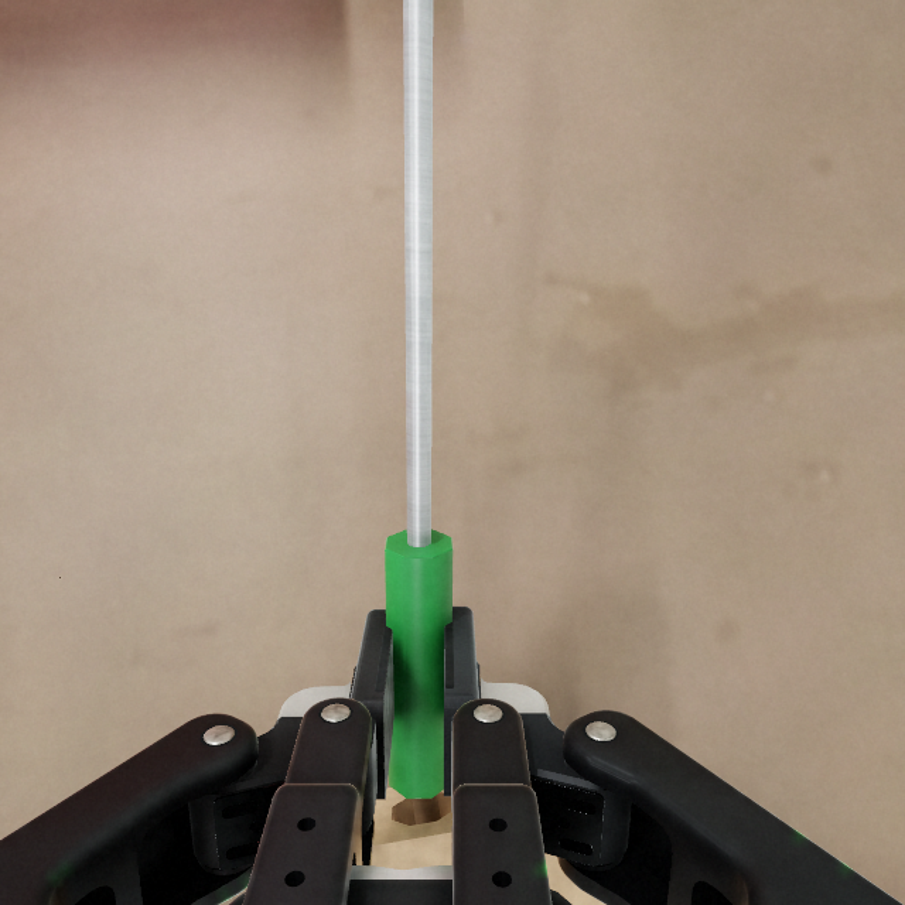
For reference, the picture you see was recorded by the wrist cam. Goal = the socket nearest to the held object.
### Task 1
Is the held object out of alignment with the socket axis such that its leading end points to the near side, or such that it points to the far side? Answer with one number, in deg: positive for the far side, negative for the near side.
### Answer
+18

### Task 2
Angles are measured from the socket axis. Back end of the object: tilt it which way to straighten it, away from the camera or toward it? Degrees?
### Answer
Away from the camera, 18°

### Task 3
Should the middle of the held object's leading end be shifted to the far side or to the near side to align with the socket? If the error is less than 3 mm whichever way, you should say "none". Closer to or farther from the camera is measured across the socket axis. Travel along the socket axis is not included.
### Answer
far side

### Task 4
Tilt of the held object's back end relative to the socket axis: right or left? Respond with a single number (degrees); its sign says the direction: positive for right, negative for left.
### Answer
+7

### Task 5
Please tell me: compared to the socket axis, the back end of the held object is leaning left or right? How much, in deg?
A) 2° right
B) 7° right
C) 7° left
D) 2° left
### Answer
B

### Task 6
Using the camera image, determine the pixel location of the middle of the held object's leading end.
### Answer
(419,777)

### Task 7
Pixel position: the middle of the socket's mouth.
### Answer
(423,807)

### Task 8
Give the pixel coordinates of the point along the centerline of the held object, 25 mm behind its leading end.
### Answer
(419,685)

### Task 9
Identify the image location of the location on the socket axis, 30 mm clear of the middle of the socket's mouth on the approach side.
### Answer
(403,684)

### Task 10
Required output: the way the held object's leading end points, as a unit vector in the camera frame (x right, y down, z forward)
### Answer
[-0.01, 0.95, 0.32]

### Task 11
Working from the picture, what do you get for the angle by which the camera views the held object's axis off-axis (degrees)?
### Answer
49°

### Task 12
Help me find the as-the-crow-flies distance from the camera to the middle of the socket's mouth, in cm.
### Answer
20.8 cm

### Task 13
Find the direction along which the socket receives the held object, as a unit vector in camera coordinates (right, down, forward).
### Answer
[0.16, 0.99, 0.03]

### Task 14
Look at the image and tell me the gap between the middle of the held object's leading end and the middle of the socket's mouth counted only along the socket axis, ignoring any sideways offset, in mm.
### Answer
9 mm

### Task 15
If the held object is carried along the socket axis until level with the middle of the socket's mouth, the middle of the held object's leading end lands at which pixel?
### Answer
(425,815)
